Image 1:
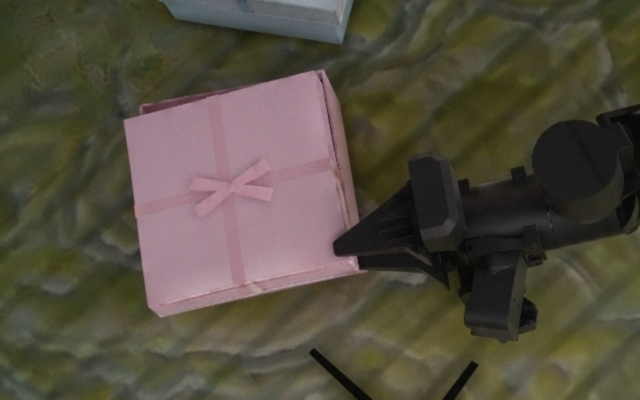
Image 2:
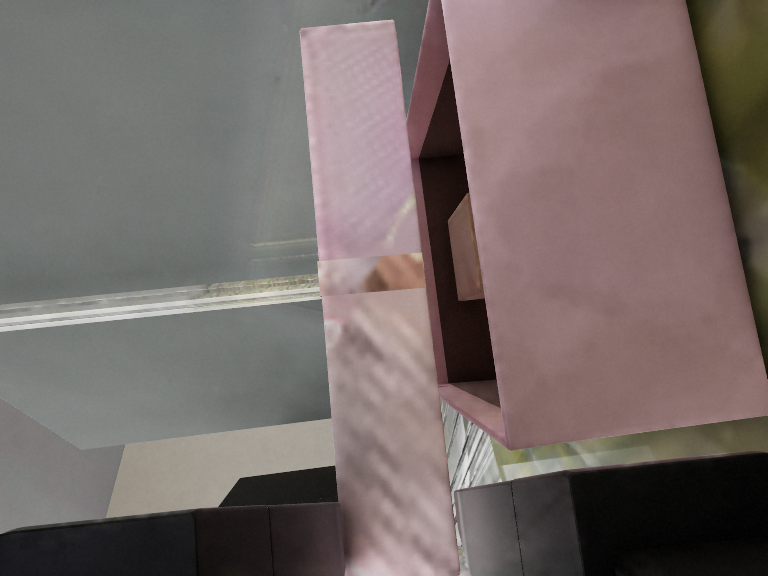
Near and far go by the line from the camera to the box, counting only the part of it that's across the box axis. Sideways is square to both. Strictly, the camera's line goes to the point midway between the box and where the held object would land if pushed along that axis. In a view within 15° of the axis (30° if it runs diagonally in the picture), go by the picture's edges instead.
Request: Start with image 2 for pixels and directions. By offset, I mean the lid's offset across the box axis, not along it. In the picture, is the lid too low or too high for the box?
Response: It's too low in the picture.
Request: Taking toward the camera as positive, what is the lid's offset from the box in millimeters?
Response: 2.1 mm
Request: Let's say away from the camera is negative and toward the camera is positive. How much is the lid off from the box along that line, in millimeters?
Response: +2.1 mm
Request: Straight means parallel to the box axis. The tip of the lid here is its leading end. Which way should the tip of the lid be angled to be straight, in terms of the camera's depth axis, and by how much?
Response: Away from the camera, 3.9°
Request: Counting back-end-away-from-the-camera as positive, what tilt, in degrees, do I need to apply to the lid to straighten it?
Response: -3.9 degrees
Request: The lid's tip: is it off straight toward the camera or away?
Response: Toward, by 3.9°.
